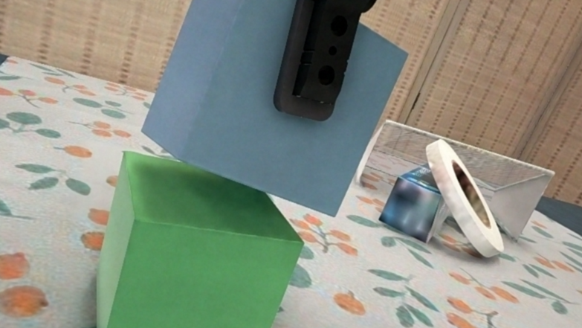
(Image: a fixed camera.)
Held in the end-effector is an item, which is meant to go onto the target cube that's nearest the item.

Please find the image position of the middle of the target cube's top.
x=206, y=192
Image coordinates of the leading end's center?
x=229, y=171
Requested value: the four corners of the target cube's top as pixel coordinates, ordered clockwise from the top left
x=123, y=149, x=253, y=175, x=306, y=242, x=133, y=217
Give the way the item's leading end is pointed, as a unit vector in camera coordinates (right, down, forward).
[-0.38, 0.92, 0.09]
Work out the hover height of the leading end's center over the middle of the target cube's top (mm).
13.3
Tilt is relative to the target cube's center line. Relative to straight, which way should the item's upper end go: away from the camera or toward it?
Its upper end should go toward the camera.
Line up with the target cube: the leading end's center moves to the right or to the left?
left
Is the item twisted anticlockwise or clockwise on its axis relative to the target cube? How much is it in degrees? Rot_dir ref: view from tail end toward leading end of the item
2 deg anticlockwise
